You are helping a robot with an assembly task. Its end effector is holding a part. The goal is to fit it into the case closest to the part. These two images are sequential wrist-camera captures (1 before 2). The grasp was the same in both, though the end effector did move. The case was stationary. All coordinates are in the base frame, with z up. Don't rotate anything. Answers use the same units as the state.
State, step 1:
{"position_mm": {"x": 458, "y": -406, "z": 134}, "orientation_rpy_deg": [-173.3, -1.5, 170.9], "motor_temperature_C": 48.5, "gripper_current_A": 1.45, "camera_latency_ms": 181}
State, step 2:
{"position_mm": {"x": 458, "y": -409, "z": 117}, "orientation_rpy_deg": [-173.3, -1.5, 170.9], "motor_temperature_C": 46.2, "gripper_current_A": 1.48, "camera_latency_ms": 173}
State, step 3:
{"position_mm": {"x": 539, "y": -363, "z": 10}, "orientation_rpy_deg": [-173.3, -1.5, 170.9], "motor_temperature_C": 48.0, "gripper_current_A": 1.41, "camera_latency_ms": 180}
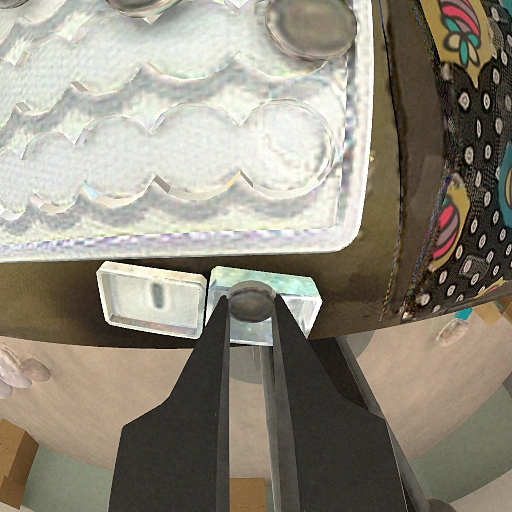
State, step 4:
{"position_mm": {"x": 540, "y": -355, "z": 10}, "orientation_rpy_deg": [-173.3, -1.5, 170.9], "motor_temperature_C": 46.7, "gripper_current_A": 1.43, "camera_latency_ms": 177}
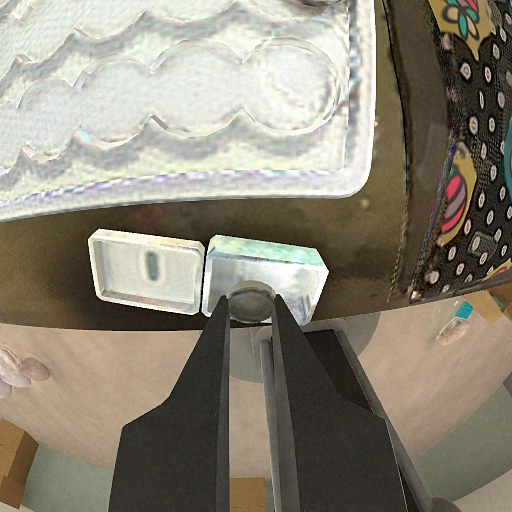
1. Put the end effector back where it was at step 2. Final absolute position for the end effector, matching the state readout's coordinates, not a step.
{"x": 458, "y": -409, "z": 117}
